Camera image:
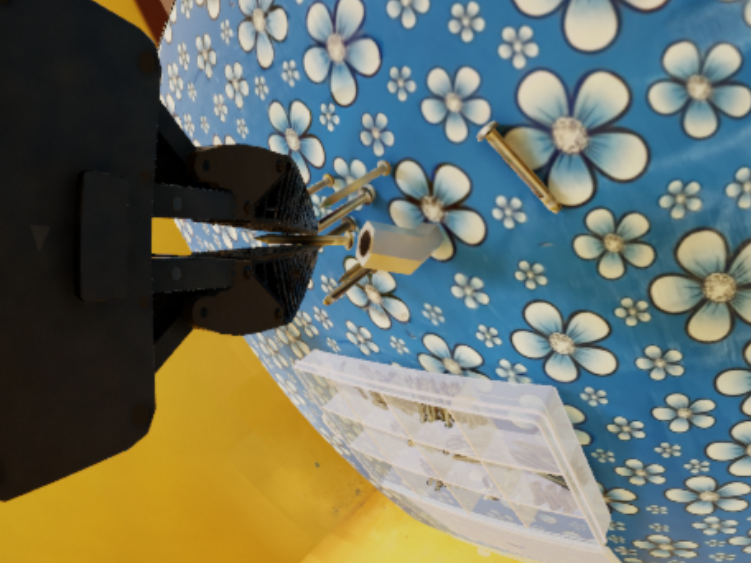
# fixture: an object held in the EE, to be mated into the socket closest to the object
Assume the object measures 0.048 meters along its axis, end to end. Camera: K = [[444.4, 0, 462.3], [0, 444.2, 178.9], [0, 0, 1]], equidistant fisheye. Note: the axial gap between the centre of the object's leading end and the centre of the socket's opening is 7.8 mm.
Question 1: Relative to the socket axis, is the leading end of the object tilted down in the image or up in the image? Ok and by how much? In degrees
Up, 9.4°

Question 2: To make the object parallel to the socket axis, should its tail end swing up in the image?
Yes

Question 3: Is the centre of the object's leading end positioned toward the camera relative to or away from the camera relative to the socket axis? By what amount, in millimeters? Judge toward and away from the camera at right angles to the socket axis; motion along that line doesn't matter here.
Toward, 3.1 mm
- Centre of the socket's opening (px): [364, 243]
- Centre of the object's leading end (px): [352, 240]
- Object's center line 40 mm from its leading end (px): [271, 238]
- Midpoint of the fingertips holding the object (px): [309, 239]
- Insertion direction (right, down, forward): [0.81, 0.23, 0.54]
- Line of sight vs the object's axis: 70.4°
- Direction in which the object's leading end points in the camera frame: [0.83, 0.07, 0.55]
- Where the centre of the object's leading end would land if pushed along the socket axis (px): [367, 243]
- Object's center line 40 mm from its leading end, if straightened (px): [272, 224]
